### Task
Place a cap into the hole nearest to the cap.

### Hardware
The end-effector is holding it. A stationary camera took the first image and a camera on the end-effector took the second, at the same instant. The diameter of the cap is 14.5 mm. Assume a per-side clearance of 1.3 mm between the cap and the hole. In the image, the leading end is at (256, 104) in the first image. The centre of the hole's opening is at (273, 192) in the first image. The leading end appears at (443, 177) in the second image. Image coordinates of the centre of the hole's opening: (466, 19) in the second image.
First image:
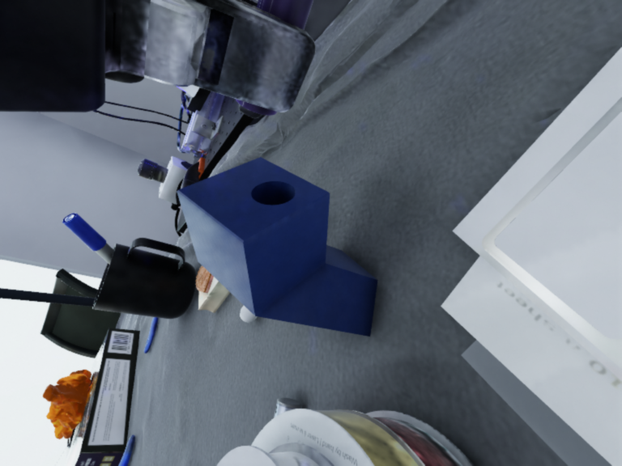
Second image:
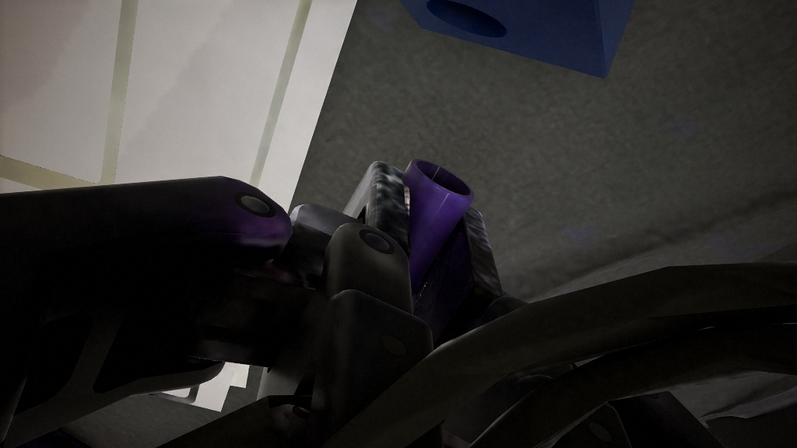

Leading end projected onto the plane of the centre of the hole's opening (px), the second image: (499, 29)
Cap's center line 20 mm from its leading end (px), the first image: (274, 40)
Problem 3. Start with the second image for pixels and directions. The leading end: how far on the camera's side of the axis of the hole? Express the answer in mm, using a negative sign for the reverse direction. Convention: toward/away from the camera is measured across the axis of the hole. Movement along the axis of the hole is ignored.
1
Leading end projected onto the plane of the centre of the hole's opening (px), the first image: (263, 185)
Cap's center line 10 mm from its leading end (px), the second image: (419, 219)
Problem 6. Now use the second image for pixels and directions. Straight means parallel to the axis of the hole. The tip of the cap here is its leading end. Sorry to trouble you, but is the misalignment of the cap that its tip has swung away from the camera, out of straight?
No
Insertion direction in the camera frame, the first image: [-0.02, 0.77, 0.64]
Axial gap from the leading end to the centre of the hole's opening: 31 mm
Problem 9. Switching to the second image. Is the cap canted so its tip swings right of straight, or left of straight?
Right
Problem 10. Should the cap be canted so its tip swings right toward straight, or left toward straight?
Left
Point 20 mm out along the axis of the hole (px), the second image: (430, 114)
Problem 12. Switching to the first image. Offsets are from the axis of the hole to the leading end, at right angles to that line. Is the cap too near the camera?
No
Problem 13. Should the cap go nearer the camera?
Yes
